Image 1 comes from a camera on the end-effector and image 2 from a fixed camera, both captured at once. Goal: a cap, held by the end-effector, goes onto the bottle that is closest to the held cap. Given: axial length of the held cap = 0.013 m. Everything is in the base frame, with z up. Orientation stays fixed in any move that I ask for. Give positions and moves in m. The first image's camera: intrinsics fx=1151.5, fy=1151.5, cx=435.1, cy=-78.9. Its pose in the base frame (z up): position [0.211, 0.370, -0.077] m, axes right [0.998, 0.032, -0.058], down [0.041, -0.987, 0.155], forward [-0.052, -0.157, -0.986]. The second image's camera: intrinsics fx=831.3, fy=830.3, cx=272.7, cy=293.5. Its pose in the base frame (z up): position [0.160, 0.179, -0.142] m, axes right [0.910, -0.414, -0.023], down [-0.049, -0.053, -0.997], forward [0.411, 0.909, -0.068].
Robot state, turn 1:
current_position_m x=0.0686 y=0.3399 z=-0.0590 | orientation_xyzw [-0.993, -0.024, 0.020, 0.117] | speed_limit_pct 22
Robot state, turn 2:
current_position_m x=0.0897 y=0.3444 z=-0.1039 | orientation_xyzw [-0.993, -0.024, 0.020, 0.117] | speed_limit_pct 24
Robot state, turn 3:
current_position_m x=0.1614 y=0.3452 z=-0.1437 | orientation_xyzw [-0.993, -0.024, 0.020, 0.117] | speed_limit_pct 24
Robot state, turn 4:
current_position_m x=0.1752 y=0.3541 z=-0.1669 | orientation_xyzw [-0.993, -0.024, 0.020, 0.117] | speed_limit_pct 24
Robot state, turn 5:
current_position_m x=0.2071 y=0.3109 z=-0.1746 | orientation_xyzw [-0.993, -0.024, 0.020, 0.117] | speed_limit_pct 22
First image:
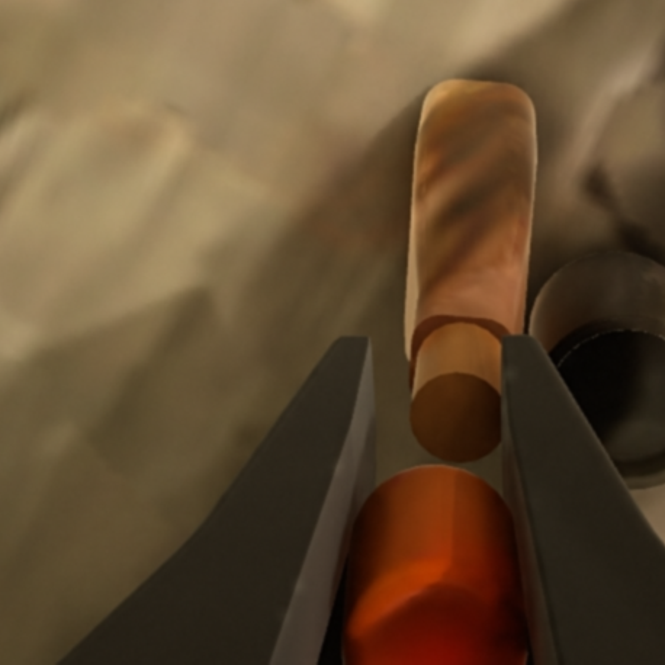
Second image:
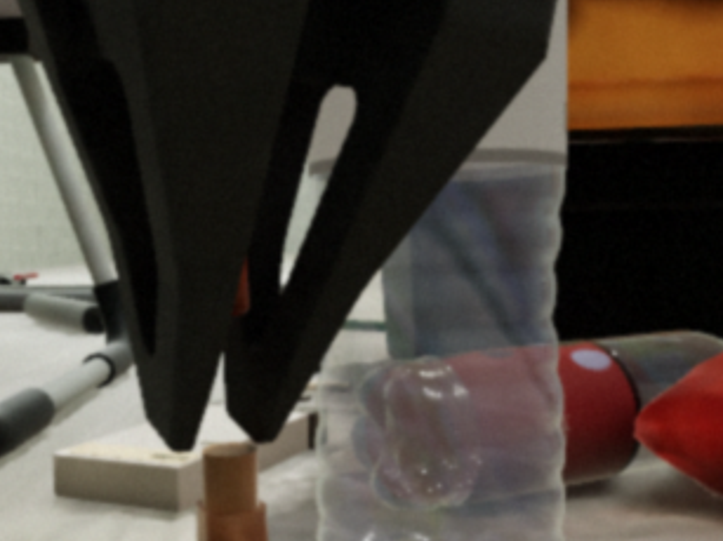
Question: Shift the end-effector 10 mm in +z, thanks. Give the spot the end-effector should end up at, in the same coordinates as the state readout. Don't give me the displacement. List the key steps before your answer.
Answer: Now at x=0.2071 y=0.3109 z=-0.1746
Move by x=0.0000 y=0.0000 z=0.0100
x: 0.2071 + 0.0000 = 0.2071
y: 0.3109 + 0.0000 = 0.3109
z: -0.1746 + 0.0100 = -0.1646
=> x=0.2071 y=0.3109 z=-0.1646
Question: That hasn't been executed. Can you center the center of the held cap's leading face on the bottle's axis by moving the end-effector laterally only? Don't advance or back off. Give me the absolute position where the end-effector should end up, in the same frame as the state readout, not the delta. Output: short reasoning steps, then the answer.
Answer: Now at x=0.2071 y=0.3109 z=-0.1746
Move by x=0.0011 y=-0.0041 z=0.0000
x: 0.2071 + 0.0011 = 0.2082
y: 0.3109 - 0.0041 = 0.3068
z: -0.1746 + 0.0000 = -0.1746
=> x=0.2082 y=0.3068 z=-0.1746
